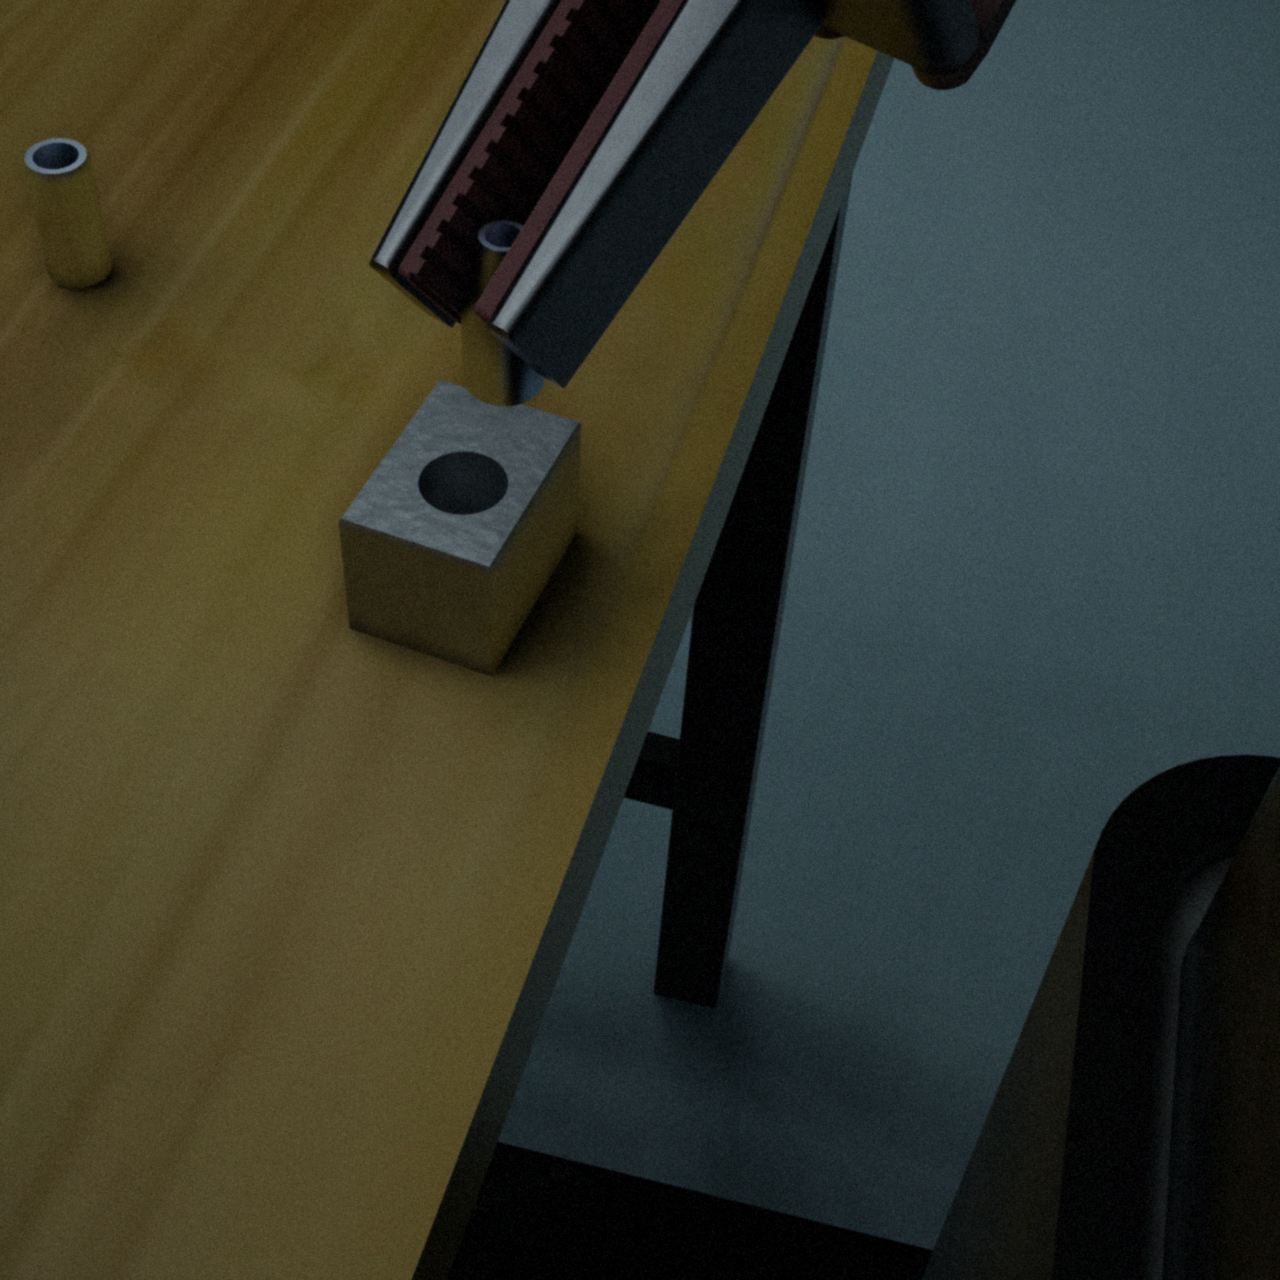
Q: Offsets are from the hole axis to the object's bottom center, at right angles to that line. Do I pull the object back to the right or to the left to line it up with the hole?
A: left
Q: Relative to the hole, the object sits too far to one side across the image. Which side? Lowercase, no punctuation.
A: right
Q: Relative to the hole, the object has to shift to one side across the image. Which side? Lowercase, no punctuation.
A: left
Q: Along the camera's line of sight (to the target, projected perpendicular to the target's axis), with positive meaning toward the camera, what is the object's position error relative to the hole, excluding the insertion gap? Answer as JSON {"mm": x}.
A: {"mm": 3.3}
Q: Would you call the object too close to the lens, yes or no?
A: Yes
